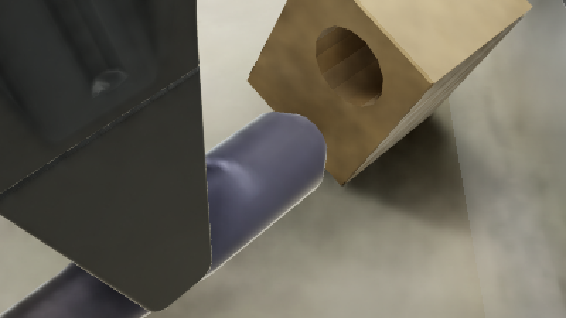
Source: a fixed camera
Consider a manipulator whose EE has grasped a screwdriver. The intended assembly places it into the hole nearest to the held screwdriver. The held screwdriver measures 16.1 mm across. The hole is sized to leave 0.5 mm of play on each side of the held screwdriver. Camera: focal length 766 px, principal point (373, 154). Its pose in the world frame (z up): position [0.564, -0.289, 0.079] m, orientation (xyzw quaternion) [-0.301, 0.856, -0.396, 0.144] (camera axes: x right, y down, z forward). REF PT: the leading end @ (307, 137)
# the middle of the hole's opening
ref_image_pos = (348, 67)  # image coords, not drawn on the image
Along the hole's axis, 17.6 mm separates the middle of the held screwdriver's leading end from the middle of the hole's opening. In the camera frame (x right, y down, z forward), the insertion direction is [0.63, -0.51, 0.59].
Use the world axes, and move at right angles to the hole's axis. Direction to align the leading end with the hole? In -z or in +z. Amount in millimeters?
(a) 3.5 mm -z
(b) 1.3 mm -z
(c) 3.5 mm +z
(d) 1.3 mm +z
c

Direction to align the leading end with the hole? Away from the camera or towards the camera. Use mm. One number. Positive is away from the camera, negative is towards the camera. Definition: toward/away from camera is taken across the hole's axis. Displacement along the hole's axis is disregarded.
1.1

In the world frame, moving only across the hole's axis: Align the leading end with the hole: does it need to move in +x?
Yes

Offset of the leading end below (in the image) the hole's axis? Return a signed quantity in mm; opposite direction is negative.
6.3

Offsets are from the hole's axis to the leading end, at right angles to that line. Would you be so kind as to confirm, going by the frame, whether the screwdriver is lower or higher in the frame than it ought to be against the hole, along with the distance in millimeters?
Lower, 6.3 mm

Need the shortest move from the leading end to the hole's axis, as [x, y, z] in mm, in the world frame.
[5.3, 0.0, 3.5]

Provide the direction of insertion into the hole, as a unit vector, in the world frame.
[0.00, -1.00, 0.00]

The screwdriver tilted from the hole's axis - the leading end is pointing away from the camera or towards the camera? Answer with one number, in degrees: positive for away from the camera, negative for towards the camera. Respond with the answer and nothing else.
-2
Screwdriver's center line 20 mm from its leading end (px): (222, 201)
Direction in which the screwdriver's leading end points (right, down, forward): [0.63, -0.53, 0.57]
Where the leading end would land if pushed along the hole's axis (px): (370, 92)
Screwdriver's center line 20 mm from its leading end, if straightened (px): (222, 198)
